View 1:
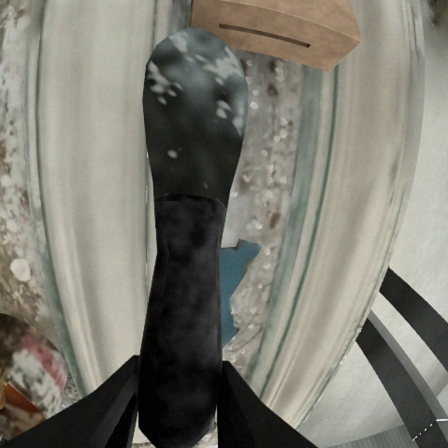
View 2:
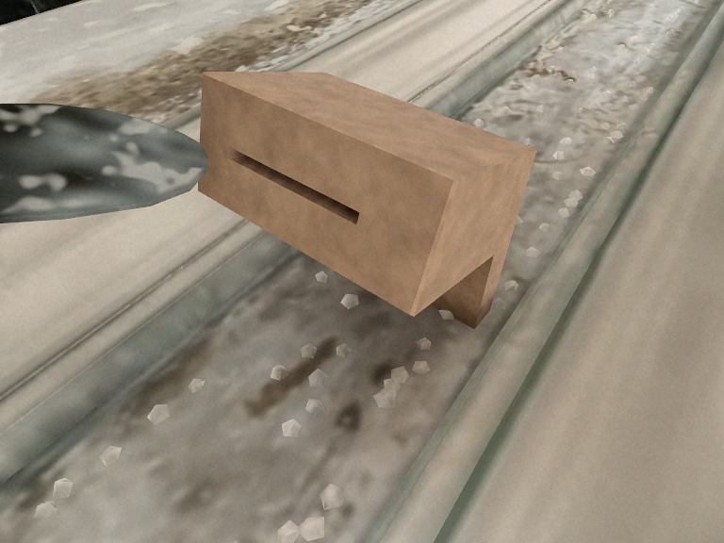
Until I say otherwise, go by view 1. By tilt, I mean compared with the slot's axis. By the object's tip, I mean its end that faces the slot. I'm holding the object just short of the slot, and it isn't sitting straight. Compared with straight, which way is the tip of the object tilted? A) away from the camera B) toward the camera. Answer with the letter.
A
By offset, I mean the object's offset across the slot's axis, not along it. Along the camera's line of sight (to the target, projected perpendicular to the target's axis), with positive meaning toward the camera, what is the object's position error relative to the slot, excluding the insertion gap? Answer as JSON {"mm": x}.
{"mm": 6.1}
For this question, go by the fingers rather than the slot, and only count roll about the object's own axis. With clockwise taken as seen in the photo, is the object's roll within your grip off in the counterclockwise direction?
No
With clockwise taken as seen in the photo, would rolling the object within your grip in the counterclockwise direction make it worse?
No
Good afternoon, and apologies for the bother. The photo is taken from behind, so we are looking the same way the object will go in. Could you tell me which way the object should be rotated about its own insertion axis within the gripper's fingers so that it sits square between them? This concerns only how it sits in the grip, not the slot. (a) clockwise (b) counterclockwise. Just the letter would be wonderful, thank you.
b
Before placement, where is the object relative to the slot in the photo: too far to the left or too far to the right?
It's too far to the left.
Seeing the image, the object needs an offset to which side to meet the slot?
The right
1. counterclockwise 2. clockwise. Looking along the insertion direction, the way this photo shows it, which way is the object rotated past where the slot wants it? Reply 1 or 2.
2
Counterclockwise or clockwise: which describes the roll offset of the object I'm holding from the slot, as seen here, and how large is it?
Clockwise, 11°.
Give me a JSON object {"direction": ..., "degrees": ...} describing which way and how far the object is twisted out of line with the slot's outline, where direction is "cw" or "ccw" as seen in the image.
{"direction": "cw", "degrees": 11}
